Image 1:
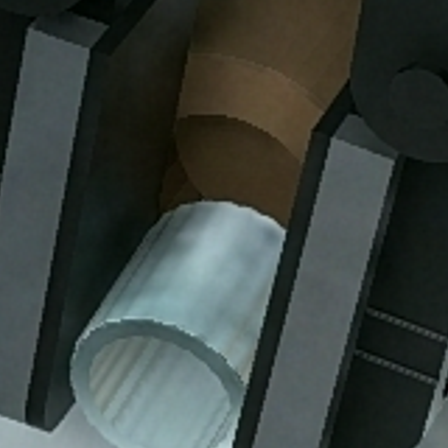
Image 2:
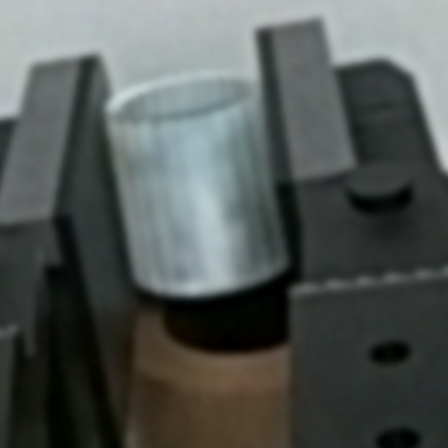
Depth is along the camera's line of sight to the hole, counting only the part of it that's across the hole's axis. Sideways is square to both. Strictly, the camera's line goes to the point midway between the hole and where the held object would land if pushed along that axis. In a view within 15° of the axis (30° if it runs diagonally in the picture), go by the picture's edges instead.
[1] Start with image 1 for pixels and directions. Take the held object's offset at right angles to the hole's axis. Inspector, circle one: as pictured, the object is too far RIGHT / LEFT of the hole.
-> Right

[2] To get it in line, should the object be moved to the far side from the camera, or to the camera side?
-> To the camera side, 3.7 mm.

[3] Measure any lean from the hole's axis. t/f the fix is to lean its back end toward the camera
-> true

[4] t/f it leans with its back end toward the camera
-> false
